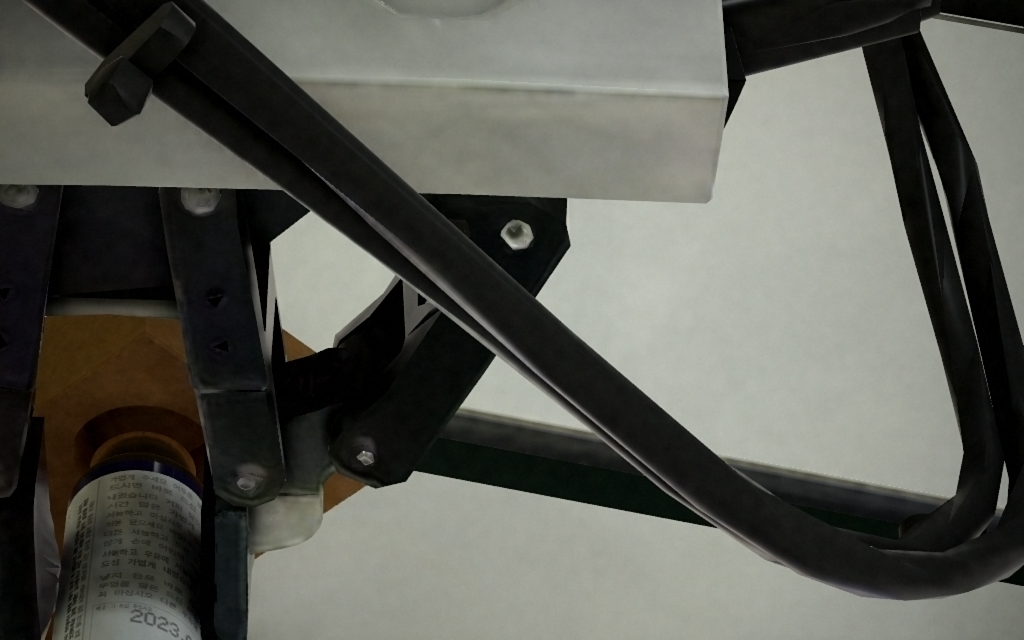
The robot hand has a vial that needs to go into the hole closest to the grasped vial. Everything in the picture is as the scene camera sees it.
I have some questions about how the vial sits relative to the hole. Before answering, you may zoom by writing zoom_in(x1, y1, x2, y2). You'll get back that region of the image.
zoom_in(0, 220, 420, 640)
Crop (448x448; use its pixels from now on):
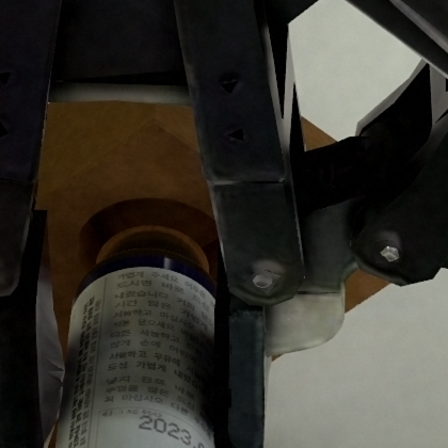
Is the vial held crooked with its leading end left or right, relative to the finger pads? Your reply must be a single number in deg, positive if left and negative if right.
0
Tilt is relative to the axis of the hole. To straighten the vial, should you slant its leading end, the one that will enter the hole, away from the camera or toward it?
toward
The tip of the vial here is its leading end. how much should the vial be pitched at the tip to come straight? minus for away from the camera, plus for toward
+8°
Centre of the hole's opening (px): (154,250)
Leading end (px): (152,269)
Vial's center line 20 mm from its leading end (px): (145,351)
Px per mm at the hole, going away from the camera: 4.2
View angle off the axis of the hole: 47°
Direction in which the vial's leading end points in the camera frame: [-0.03, -0.60, 0.80]
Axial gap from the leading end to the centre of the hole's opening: 4.6 mm
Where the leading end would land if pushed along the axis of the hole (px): (154,248)
